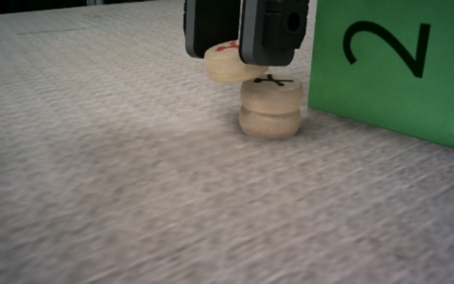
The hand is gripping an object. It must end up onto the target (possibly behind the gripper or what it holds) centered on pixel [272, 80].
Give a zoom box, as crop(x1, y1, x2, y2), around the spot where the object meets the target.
crop(170, 0, 390, 220)
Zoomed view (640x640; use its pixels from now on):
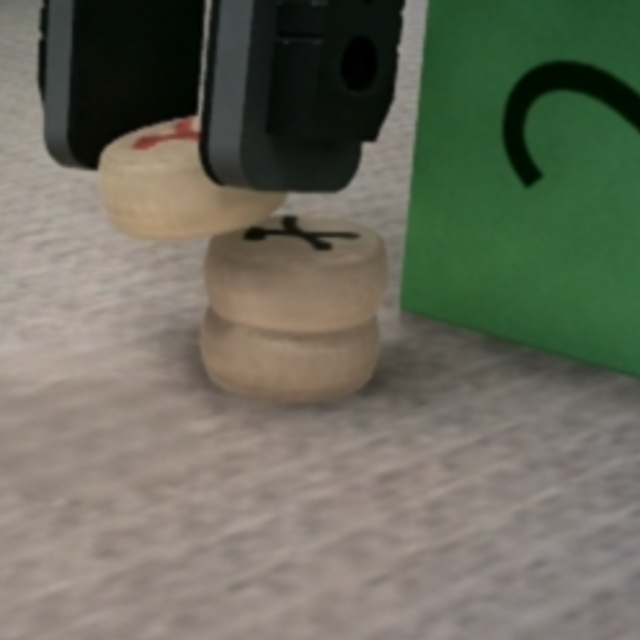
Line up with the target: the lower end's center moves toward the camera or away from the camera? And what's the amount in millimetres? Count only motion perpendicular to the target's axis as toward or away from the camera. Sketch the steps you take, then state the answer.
Lower end at (200, 212), target at (296, 235)
Gap along the axis ≈ 3.7 mm
Pushed straight on, it lands at (200, 240)
Its miss has a component of 5.5 px toward the camera
Scale that way ≈ 2.12 px/mm
Offset = 5.5 / 2.12 = 2.6 mm
=> 2.6 mm away
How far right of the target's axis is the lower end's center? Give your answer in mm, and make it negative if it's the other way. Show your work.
Lower end at (200, 212), target at (296, 235)
Gap along the axis ≈ 3.7 mm
Pushed straight on, it lands at (200, 240)
Its miss has a component of 96.2 px left
Scale that way ≈ 7.55 px/mm
Offset = 96.2 / 7.55 = 12.7 mm
=> -12.7
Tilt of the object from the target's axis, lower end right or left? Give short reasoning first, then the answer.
Lower end at (200, 212)
10 mm back along its center line: (188, 137)
If it were straight, that would be at (200, 135)
The difference has a component of 11.7 px left
At about 7.83 px/mm, that's 11.7 / 7.83 = 1.5 mm
Its top leans asin(1.5 / 10) = 9° that way, so its lower end points right
=> Right
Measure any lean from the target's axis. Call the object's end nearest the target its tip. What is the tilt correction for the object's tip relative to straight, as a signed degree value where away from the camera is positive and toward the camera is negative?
-2°
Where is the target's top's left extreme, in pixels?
(208, 234)
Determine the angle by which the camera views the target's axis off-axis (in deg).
74
